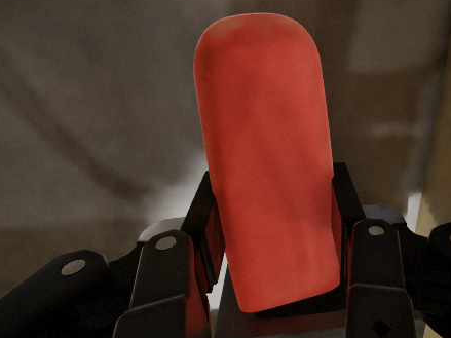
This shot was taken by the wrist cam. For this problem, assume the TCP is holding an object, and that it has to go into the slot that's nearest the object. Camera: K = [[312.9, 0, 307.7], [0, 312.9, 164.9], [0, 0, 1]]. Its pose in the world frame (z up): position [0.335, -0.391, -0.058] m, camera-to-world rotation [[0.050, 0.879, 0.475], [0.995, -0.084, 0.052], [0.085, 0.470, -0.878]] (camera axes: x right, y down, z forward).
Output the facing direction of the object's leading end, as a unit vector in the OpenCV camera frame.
[0.07, 0.88, 0.47]
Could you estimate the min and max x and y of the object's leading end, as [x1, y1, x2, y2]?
[235, 256, 344, 318]
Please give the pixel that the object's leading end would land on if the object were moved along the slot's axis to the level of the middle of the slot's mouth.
[289, 294]
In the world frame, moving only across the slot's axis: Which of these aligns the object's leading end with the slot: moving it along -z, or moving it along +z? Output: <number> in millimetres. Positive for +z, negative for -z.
0
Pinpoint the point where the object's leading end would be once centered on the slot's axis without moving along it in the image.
[298, 284]
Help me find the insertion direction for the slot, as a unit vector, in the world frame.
[1.00, 0.00, 0.00]
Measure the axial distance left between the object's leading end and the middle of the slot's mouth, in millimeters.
6 mm
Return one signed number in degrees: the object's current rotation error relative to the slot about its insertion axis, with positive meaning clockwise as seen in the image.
-11.3
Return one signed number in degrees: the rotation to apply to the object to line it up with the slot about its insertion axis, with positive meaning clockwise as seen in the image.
11.3
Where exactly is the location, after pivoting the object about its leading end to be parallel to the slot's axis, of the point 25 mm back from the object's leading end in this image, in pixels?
[283, 240]
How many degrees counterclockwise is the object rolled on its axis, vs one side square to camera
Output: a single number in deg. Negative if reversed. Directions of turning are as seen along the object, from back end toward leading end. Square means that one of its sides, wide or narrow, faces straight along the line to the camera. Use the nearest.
6.2
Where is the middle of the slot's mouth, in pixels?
[299, 293]
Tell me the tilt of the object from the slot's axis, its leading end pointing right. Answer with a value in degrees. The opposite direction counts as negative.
1.3
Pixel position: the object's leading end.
[288, 284]
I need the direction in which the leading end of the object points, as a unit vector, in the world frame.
[1.00, 0.02, 0.00]
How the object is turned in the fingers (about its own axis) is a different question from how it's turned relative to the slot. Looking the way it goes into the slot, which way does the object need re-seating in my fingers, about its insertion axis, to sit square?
Clockwise
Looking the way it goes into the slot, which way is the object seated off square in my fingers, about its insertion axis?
Counterclockwise
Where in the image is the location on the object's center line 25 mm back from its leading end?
[282, 240]
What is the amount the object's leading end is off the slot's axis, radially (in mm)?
4 mm
